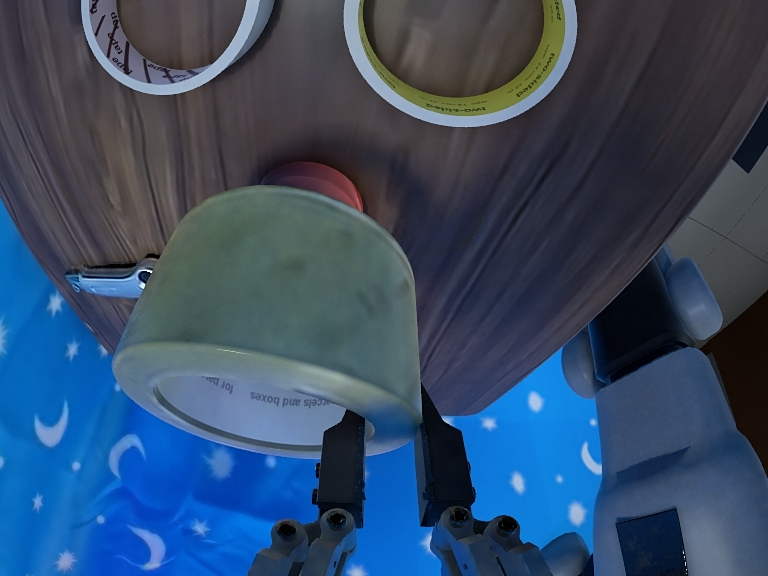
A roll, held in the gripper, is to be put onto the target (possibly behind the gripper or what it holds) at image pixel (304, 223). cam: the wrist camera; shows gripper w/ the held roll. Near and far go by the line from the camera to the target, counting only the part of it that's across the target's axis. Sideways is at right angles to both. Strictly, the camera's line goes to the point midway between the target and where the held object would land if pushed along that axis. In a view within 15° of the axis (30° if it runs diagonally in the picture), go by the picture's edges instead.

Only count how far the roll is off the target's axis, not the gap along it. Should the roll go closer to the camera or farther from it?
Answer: Farther

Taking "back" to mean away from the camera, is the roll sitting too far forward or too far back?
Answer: too far forward

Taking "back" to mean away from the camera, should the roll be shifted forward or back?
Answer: back

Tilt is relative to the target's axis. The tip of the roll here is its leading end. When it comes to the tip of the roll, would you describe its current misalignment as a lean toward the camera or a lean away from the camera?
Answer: Away

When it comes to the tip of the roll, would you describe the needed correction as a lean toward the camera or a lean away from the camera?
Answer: Toward

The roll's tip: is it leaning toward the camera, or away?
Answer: away
